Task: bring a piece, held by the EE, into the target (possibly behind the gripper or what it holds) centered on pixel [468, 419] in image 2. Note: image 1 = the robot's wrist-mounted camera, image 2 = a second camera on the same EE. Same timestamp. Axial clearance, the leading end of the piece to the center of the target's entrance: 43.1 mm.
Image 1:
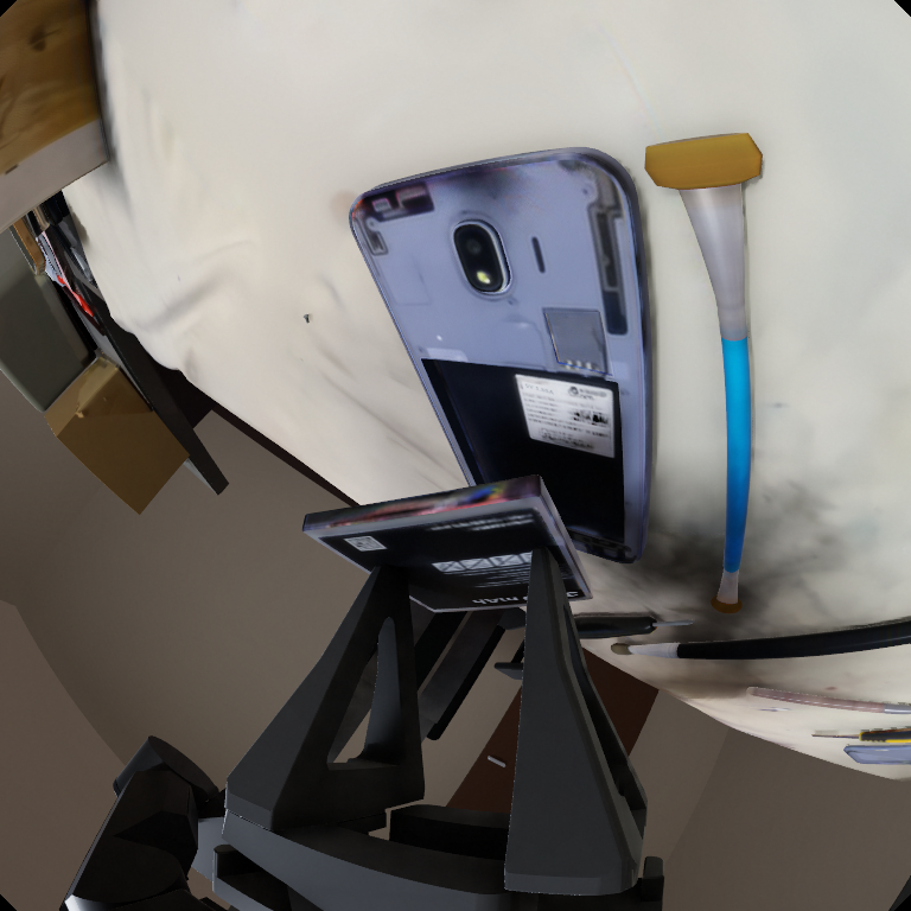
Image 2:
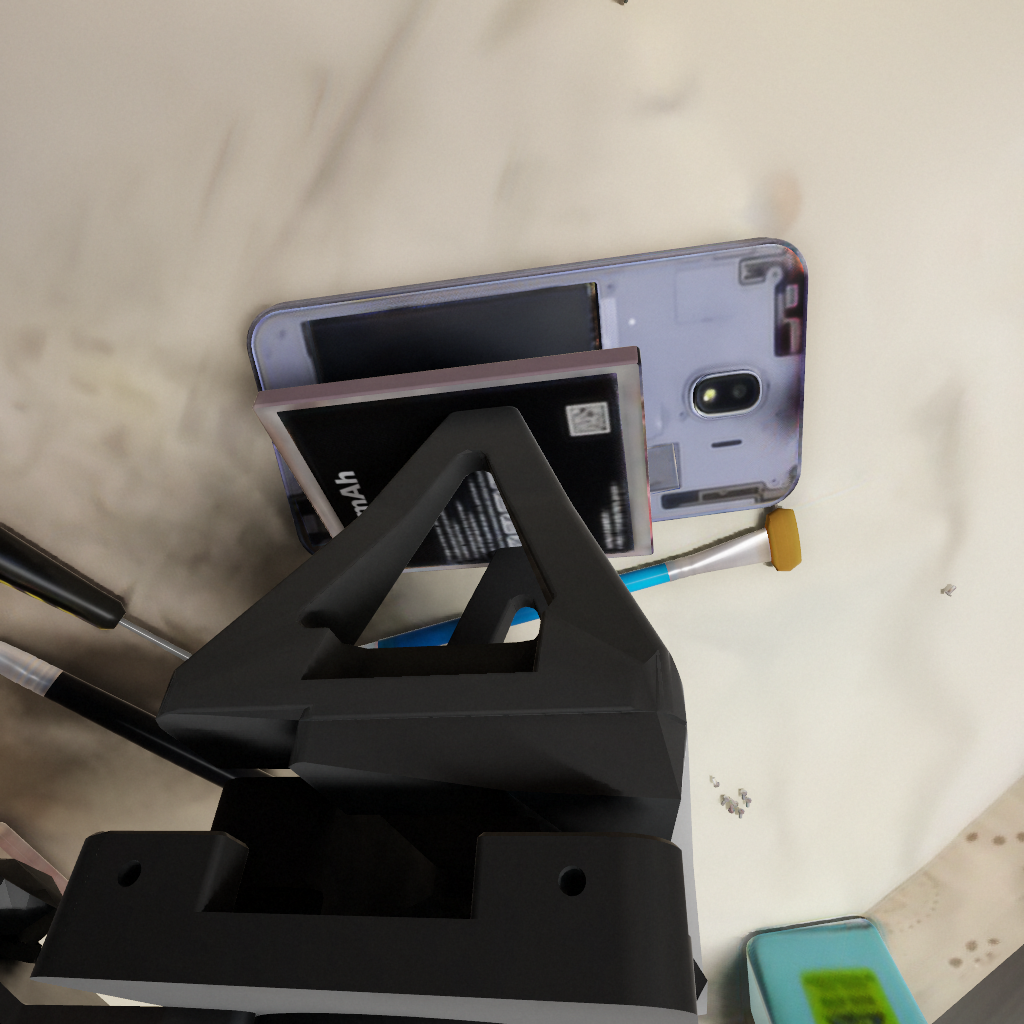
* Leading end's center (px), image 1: (470, 559)
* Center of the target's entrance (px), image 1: (533, 458)
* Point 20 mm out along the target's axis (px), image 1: (506, 503)
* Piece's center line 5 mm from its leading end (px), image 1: (469, 574)
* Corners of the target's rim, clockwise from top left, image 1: (419, 357), (619, 381), (624, 544), (483, 501)
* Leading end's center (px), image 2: (474, 472)
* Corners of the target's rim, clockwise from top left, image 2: (302, 320), (598, 280), (615, 506), (355, 540)
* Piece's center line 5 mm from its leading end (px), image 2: (472, 488)
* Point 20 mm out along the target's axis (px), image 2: (467, 440)
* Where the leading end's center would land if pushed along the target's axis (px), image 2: (475, 419)
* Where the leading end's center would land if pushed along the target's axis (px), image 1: (533, 455)
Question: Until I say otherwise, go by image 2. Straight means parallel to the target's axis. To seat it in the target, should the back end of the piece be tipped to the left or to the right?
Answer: right
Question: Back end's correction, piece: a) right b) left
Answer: a
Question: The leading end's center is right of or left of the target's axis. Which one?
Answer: Right
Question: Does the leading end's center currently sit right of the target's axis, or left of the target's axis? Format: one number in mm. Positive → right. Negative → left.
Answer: 1.9
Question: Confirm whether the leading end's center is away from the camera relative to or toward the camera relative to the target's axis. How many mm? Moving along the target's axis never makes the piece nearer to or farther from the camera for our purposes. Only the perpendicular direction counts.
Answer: Away, 0.1 mm
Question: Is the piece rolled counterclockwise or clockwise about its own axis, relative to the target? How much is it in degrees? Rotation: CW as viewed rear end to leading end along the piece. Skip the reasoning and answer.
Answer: Counterclockwise, 3.5 degrees
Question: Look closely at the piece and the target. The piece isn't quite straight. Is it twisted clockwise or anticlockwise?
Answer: anticlockwise
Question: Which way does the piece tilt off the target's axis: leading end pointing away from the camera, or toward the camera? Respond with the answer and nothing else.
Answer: Toward
